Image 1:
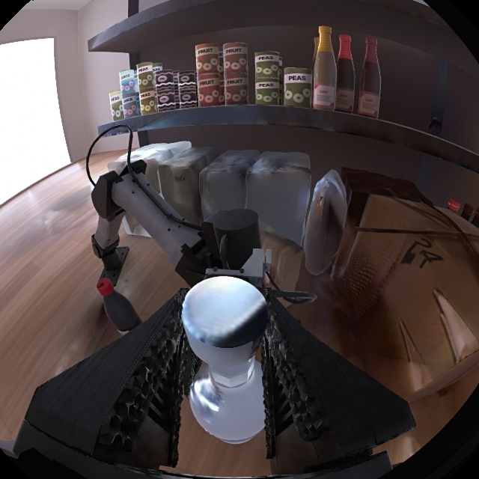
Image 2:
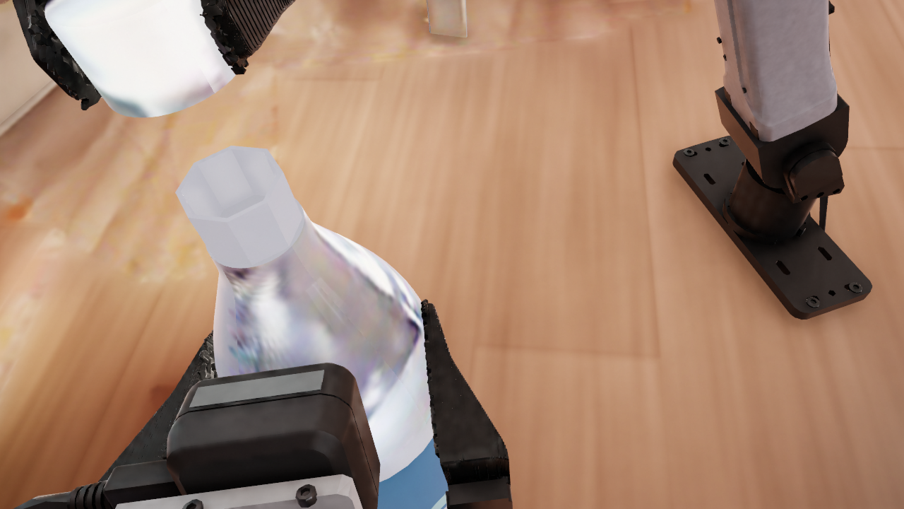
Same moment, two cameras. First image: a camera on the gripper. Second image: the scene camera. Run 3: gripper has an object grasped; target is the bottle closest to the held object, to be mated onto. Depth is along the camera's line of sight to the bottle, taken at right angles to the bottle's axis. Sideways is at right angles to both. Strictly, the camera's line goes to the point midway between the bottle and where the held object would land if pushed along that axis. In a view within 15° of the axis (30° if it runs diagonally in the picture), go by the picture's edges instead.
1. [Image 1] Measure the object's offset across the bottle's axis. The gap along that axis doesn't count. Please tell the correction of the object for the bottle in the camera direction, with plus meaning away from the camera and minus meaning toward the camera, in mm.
+3.2 mm

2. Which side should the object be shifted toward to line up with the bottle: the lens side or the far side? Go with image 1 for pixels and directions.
the far side

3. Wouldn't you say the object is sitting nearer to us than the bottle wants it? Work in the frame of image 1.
Yes

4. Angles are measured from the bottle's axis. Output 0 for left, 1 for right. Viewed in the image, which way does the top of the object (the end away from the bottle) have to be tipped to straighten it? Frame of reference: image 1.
0

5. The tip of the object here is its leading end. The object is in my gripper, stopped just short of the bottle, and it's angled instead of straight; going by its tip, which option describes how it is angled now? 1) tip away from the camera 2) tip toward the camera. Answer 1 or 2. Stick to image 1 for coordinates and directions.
1

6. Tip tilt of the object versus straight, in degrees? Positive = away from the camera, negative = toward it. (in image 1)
+2°

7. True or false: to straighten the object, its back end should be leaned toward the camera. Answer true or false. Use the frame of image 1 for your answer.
false
